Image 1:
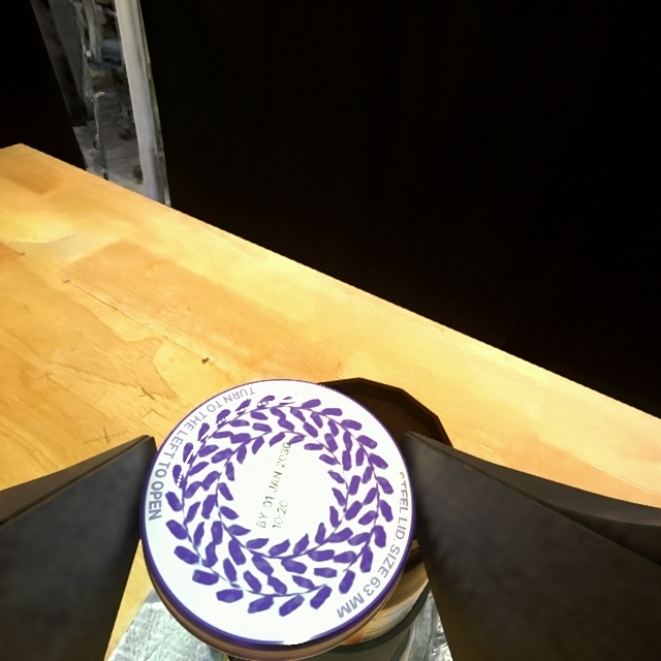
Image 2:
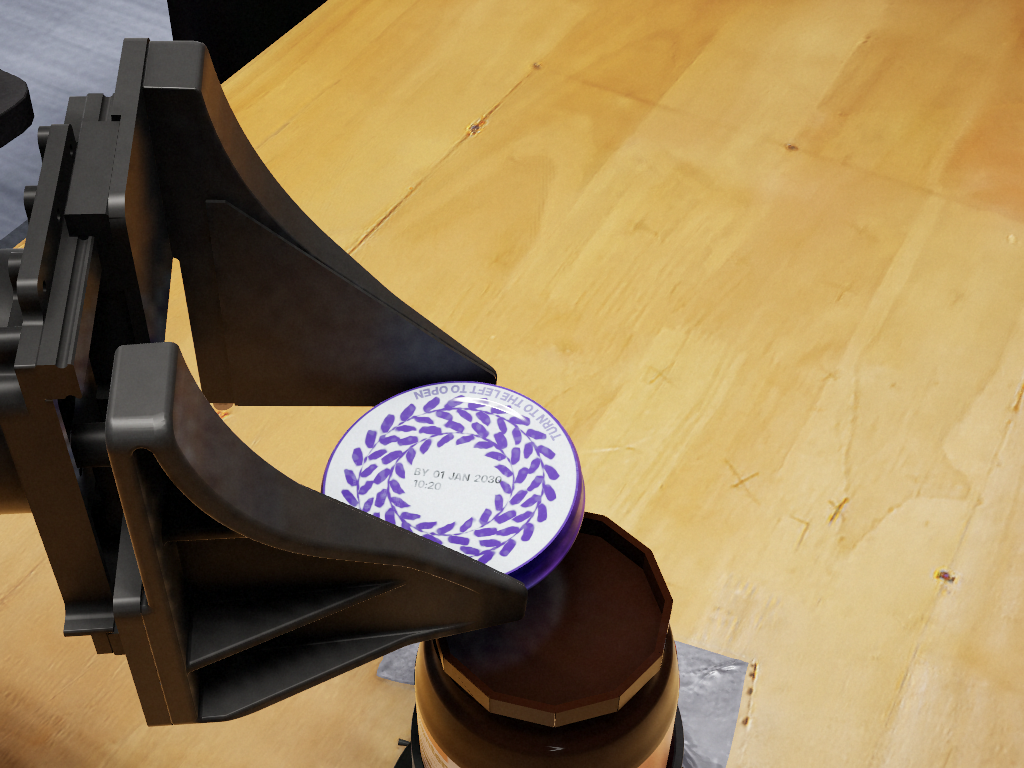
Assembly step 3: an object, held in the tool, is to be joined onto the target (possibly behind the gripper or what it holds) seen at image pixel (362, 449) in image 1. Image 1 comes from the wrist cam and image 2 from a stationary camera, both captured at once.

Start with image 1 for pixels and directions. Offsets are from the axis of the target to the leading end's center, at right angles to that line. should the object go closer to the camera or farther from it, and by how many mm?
farther from the camera, 26.6 mm
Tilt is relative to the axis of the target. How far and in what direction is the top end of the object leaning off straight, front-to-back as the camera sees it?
3.5° toward the camera
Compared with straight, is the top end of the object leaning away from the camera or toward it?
Toward
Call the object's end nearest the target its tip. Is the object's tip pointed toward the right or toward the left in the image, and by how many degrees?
Toward the left, 2.4°
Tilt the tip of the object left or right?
Right
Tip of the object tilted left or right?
Left
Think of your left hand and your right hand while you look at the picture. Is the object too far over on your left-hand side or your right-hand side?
It's too far over on the left-hand side.
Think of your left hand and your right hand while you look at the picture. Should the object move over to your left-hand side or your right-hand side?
It should move over to the right-hand side.
